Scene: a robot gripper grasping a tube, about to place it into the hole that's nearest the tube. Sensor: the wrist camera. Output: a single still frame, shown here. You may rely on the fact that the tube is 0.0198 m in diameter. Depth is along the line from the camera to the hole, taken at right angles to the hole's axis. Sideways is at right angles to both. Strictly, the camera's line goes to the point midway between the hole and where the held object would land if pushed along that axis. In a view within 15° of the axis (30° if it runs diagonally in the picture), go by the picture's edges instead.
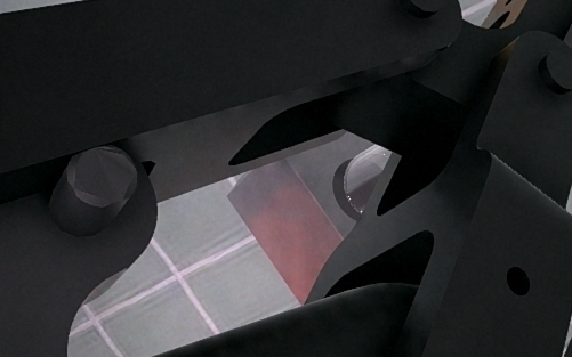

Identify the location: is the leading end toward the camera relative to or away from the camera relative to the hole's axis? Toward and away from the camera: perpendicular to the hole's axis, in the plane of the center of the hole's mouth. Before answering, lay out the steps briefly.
Leading end at (375, 184), hole at (364, 190)
Gap along the axis ≈ 8.2 mm
Pushed straight in, it lands at (362, 195)
Its miss has a component of 4.4 px toward the camera
Scale that way ≈ 2.75 px/mm
Offset = 4.4 / 2.75 = 1.6 mm
So: Toward
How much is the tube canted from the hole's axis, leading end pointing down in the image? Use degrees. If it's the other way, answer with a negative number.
-4
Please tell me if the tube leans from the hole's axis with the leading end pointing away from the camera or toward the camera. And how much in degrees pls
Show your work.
Leading end at (375, 184)
10 mm back along its center line: (390, 177)
If it were straight, that would be at (393, 171)
The difference has a component of 5.7 px toward the camera
At about 2.84 px/mm, that's 5.7 / 2.84 = 2.0 mm
Its tail end leans asin(2.0 / 10) = 12° that way, so its leading end points away from the camera
So: Away, 12°
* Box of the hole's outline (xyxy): [332, 158, 394, 224]
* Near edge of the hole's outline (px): (340, 208)
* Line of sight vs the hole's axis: 36°
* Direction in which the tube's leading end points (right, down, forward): [-0.39, 0.28, 0.88]
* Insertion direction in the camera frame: [-0.49, 0.44, 0.76]
